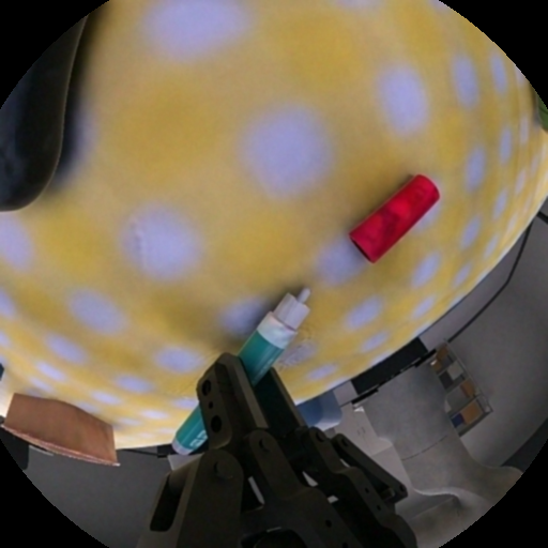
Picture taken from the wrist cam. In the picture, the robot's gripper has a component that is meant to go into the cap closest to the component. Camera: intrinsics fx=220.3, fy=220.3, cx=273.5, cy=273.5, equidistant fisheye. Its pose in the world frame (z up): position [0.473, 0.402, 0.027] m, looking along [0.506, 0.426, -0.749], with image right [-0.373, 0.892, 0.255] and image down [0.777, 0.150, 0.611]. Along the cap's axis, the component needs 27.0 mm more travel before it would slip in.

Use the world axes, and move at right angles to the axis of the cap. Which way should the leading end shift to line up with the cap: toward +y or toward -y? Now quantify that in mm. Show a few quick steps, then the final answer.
Move toward the bottom of the picture ≈ 1.8 mm, along [0.28, 0.61, 0.75]
Move away from the viewer ≈ 0.0 mm, along [0.31, 0.68, -0.67]
y: 1.8 × 0.61 + 0.0 × 0.68 = 1.1 mm
Final answer: +y, 1.1 mm
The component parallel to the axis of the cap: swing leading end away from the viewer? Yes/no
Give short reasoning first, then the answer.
If it were straight, the component would be seen about 102° from end-on
It's seen about 88° from end-on
Its tail end leans 102 - 88 = 14° toward the viewer, so its leading end points away from the viewer
Final answer: No
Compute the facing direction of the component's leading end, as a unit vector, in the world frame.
[-0.86, 0.40, -0.33]
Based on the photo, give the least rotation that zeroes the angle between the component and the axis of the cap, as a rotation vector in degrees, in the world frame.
[8, 18, 0]
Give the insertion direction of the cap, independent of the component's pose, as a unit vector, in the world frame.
[-0.91, 0.42, 0.00]
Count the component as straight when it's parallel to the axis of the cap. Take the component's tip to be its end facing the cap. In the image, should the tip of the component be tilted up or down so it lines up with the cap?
down
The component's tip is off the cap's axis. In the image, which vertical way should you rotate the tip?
Down
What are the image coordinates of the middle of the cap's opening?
(360, 249)
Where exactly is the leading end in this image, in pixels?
(309, 287)
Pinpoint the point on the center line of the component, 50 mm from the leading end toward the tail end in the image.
(243, 374)
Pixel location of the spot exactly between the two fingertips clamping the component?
(241, 382)
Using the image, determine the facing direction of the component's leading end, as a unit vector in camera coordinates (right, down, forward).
[0.59, -0.81, -0.01]
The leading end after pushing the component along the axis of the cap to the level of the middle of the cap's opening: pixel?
(357, 245)
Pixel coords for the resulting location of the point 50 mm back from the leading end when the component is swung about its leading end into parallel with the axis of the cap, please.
(233, 348)
